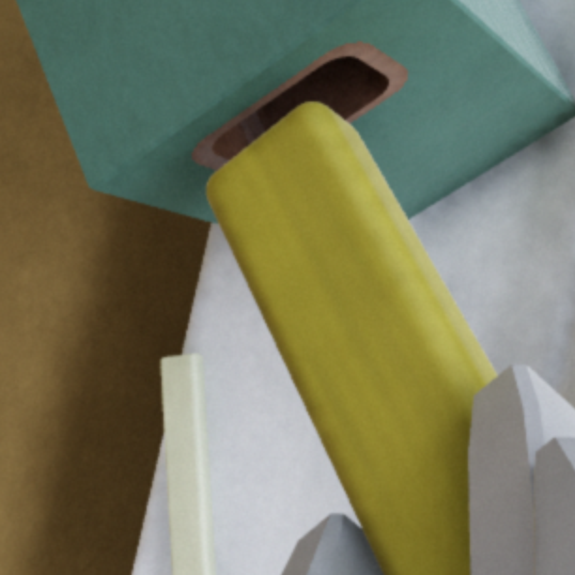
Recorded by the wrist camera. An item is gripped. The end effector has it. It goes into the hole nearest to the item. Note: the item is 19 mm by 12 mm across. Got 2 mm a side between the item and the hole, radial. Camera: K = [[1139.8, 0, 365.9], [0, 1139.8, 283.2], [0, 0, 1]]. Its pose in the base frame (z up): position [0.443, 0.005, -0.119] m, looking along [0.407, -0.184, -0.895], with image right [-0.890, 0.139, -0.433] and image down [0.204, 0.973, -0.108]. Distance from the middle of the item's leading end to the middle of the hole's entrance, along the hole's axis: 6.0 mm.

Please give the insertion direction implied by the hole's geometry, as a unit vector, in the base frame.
[0.30, -0.95, 0.00]
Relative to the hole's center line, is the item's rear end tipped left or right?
Right
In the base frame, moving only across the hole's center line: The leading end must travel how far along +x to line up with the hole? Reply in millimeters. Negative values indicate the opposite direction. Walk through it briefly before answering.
Move right ≈ 5.0 mm, along [-0.89, -0.28, -0.35]
Move to the far side ≈ 6.6 mm, along [0.34, 0.11, -0.94]
x: 5.0 × -0.89 + 6.6 × 0.34 = -2.2 mm
So: -2.2
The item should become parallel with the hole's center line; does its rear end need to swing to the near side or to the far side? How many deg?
11° to the far side
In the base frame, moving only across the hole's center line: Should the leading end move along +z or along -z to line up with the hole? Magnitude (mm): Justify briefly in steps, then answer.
Move right ≈ 5.0 mm, along [-0.89, -0.28, -0.35]
Move to the far side ≈ 6.6 mm, along [0.34, 0.11, -0.94]
z: 5.0 × -0.35 + 6.6 × -0.94 = -8.0 mm
So: 8.0 mm -z
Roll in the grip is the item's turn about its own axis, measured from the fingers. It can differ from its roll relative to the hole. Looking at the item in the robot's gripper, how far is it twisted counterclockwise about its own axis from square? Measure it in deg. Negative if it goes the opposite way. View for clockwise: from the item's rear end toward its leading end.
-8
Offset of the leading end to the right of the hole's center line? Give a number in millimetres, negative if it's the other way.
-5.0
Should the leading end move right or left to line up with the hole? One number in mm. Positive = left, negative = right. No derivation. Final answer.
-5.0
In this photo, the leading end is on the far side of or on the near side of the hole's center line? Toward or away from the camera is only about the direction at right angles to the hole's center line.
Near side
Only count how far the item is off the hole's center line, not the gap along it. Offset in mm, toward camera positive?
6.6 mm
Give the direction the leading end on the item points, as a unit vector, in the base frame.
[0.40, -0.90, -0.16]
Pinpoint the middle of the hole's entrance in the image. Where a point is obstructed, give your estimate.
(301, 115)
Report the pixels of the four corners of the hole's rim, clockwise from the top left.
(200, 149), (344, 49), (398, 83), (265, 173)
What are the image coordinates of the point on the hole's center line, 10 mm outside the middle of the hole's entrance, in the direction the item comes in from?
(331, 179)
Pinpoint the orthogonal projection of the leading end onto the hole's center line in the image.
(319, 154)
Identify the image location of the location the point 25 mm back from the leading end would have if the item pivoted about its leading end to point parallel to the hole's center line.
(355, 327)
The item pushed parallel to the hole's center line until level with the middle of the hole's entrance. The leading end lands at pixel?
(257, 110)
